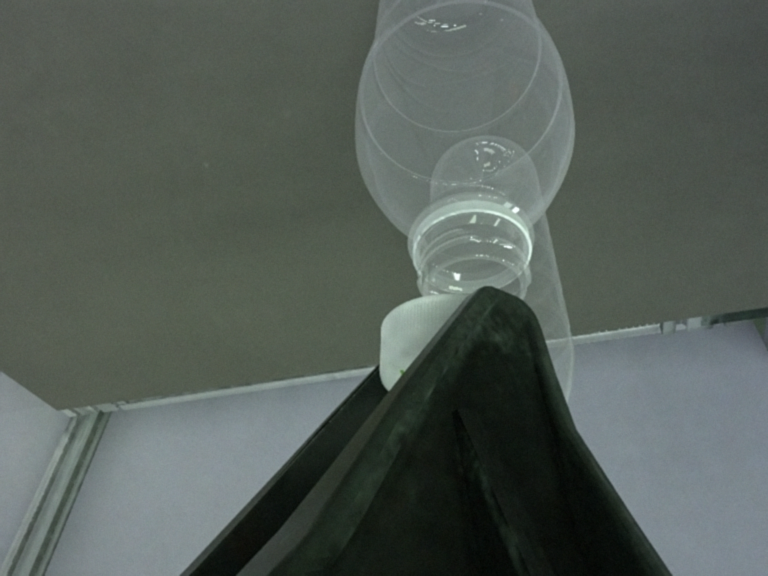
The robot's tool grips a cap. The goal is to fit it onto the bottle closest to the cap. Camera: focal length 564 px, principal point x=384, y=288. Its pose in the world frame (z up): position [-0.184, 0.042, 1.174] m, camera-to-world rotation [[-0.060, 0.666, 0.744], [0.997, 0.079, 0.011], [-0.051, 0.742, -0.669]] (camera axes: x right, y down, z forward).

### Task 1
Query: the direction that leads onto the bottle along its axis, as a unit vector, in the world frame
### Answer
[0.00, 0.00, -1.00]
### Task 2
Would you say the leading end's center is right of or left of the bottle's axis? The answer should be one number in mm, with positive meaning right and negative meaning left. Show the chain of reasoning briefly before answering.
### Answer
Leading end at x=448, y=332, bottle at x=474, y=291
Gap along the axis ≈ 12.2 mm
Pushed straight on, it lands at x=447, y=291
Its miss has a component of 26.5 px left
Scale that way ≈ 4.22 px/mm
Offset = 26.5 / 4.22 = 6.3 mm
Answer: -6.3
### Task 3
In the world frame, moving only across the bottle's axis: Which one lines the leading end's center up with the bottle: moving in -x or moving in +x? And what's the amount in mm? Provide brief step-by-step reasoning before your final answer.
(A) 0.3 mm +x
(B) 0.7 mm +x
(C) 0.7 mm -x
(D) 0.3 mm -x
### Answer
Move right ≈ 6.3 mm, along [-0.19, 0.98, 0.00]
Move away from the camera ≈ 0.5 mm, along [0.98, 0.19, 0.00]
x: 6.3 × -0.19 + 0.5 × 0.98 = -0.7 mm
Answer: C
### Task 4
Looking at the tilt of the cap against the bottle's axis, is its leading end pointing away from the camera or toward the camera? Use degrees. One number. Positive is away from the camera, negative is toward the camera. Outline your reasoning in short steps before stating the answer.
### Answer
If it were straight, the cap would be seen about 52° from end-on
It's seen about 58° from end-on
Its back end leans 58 - 52 = 6° away from the camera, so its leading end points toward the camera
Answer: -6
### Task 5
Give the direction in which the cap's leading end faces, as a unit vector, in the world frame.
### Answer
[-0.11, 0.00, -0.99]
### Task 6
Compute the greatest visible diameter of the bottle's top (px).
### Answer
106 px
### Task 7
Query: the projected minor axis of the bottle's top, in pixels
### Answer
69 px
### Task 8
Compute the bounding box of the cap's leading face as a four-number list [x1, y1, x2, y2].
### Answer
[381, 293, 517, 364]
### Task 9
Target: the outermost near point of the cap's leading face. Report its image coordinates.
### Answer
x=445, y=293
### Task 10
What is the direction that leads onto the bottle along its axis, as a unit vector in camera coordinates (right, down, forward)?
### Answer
[0.05, -0.74, 0.67]
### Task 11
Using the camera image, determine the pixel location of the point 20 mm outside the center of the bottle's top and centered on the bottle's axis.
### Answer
x=479, y=361
